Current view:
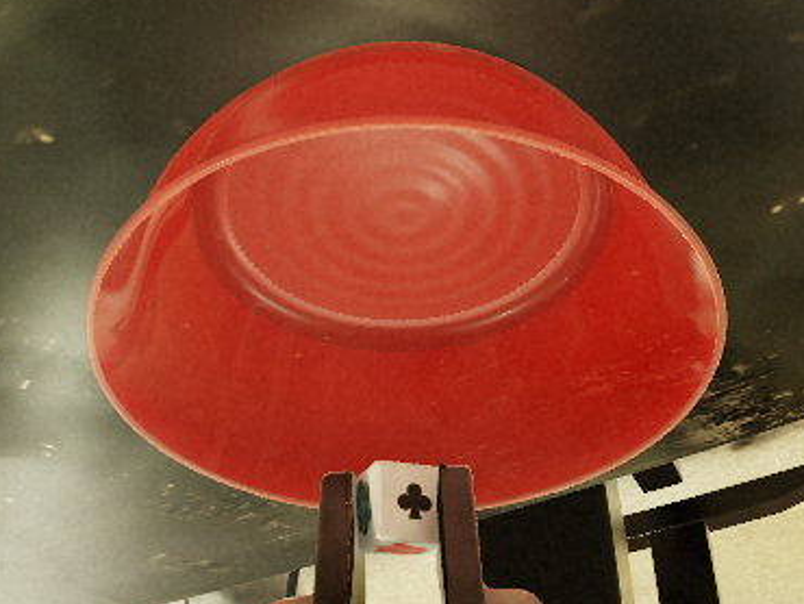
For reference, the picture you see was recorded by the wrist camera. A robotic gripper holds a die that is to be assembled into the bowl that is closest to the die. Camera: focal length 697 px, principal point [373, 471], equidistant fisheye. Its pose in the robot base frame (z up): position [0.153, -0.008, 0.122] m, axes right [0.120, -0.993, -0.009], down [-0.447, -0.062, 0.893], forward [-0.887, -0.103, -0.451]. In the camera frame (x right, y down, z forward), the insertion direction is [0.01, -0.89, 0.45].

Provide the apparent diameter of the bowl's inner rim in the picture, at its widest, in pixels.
624 px
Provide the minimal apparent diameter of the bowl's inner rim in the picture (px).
381 px
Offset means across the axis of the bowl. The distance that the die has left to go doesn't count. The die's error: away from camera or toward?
Away from the camera.
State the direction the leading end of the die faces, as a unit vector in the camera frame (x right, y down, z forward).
[0.00, -0.96, 0.28]
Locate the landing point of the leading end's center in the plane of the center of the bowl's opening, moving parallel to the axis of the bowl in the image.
[398, 441]
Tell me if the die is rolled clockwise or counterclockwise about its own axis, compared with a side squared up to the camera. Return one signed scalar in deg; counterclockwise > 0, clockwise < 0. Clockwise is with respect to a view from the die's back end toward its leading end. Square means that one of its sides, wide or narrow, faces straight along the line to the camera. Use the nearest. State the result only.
-21
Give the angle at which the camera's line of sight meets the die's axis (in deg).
74°
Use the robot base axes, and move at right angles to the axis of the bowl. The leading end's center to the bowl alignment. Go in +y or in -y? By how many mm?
+y, 1.6 mm
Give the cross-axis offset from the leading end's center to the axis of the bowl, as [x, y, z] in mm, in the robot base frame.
[19.8, 1.6, 0.0]
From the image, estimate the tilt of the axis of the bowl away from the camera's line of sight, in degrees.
56°
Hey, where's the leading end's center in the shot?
[398, 473]
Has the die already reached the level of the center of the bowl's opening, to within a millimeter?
No
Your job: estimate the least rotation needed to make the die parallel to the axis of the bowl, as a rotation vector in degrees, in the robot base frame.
[-2, 10, 0]
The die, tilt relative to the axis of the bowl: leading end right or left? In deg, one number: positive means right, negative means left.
0
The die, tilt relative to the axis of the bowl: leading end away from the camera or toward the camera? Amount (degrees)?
Toward, 10°
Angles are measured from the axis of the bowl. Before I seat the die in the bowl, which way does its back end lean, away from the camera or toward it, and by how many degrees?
Away from the camera, by 10 degrees.
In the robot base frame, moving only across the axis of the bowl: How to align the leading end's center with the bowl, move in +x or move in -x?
+x
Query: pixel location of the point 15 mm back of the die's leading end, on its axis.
[399, 545]
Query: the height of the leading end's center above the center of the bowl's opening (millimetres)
7.4 mm
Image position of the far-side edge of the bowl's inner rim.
[406, 513]
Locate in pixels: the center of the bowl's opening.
[406, 389]
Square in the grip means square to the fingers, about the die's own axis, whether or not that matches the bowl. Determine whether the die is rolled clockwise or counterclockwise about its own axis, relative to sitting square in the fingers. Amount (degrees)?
Clockwise, 24°
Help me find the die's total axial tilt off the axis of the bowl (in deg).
10°
